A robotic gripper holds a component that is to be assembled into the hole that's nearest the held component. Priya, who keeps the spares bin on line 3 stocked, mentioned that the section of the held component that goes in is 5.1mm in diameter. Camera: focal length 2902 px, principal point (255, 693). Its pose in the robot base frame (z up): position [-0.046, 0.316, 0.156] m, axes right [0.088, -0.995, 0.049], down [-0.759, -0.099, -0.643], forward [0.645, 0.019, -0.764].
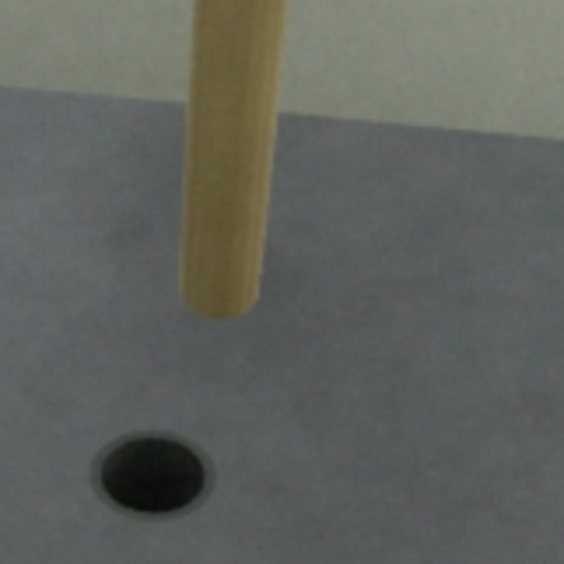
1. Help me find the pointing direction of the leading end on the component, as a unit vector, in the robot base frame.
[0.21, 0.03, -0.98]

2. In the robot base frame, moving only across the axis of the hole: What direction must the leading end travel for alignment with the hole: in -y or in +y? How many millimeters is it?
+y, 3.1 mm

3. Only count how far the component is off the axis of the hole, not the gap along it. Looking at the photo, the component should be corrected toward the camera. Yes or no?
Yes

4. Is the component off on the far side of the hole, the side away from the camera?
Yes

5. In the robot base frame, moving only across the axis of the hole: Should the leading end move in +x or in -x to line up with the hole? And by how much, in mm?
-x, 6.7 mm

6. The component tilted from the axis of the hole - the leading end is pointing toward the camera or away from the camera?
Away
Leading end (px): (218, 293)
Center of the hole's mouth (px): (152, 475)
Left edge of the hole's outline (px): (100, 472)
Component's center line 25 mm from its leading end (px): (239, 21)
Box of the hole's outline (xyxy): [100, 438, 205, 513]
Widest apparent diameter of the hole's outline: 104 px
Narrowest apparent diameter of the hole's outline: 75 px
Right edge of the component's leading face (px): (258, 296)
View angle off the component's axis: 36.0 degrees
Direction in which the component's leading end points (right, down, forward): [-0.06, 0.47, 0.88]
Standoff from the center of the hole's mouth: 9.6 mm
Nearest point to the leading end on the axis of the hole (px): (156, 363)
